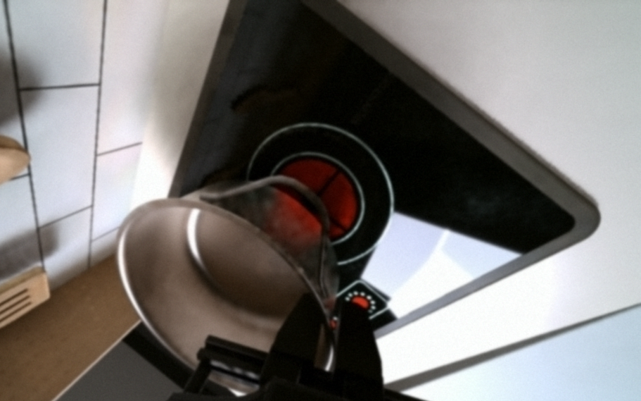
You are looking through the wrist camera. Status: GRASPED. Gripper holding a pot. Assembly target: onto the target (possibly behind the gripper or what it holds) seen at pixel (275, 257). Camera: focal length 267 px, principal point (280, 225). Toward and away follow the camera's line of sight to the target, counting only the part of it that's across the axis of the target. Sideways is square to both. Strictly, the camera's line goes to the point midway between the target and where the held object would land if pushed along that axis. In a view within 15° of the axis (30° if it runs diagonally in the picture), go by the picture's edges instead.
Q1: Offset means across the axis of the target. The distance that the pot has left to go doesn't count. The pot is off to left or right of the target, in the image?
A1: Left
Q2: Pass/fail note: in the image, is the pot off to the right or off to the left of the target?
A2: Off to the left
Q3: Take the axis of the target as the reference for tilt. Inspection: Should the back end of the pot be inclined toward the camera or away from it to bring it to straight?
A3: The back end should be inclined 4° away from the camera.
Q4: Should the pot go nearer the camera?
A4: No
